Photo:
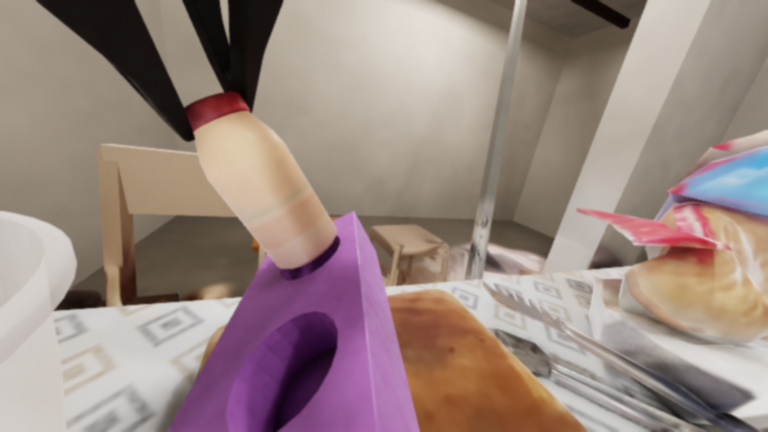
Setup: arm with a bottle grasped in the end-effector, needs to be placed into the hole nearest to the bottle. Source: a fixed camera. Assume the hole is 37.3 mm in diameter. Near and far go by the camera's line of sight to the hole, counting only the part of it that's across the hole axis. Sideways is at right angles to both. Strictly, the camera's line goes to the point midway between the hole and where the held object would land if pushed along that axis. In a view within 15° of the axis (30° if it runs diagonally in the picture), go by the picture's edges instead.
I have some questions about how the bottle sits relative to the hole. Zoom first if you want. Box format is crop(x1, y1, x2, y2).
crop(160, 80, 410, 330)
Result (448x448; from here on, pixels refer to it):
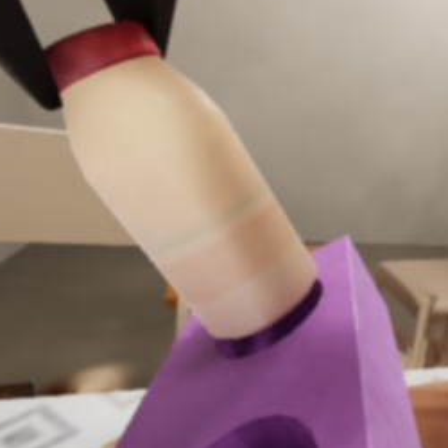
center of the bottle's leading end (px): (268, 302)
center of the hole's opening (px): (269, 314)
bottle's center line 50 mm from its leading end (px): (168, 158)
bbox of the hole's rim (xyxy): [214, 277, 322, 359]
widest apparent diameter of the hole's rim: 126 px
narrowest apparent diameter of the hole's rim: 49 px
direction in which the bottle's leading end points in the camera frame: [0.40, 0.82, 0.40]
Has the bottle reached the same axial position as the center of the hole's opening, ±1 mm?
no
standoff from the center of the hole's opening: 3.7 mm
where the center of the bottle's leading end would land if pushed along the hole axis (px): (274, 310)
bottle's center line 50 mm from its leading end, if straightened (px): (168, 158)
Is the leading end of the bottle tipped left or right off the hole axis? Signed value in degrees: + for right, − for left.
0.0
